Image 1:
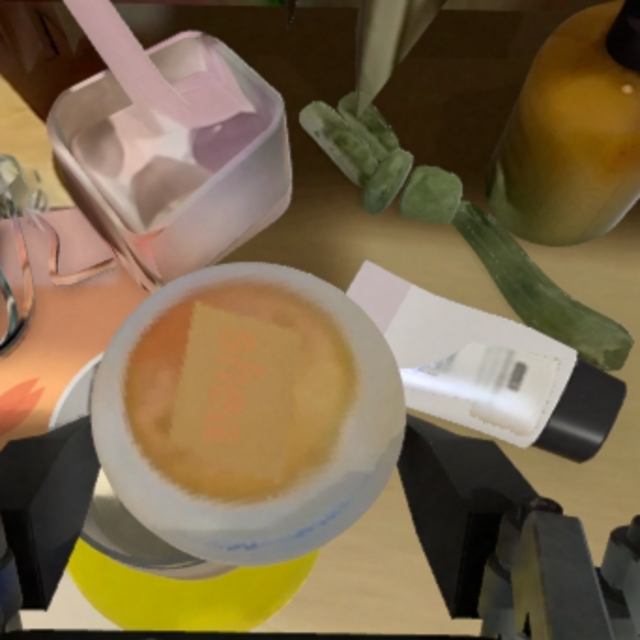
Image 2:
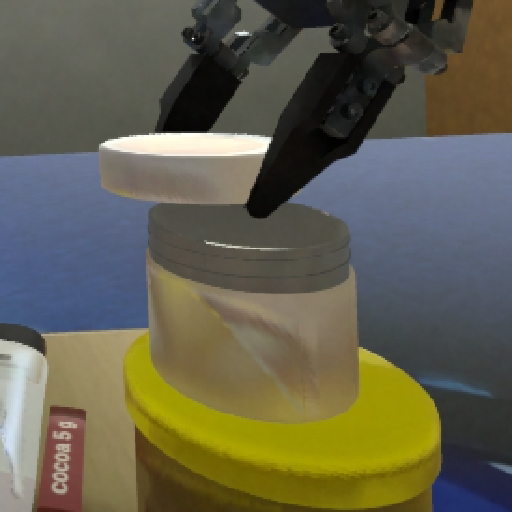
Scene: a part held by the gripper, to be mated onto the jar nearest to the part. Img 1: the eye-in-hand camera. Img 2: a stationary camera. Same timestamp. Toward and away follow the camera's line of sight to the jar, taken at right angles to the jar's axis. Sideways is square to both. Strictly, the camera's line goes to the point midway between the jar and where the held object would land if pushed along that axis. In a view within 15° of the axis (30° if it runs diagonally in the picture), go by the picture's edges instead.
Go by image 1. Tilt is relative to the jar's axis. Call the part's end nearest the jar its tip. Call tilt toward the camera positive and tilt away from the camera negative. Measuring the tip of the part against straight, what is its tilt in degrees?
-2.6°

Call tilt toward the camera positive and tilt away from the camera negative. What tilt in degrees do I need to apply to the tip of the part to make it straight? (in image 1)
+2.6°

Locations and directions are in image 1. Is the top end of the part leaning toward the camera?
Yes

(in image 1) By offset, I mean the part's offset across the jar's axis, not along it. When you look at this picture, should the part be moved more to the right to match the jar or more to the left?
left

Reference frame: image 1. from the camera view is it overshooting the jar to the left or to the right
to the right

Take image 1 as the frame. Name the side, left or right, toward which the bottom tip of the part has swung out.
left
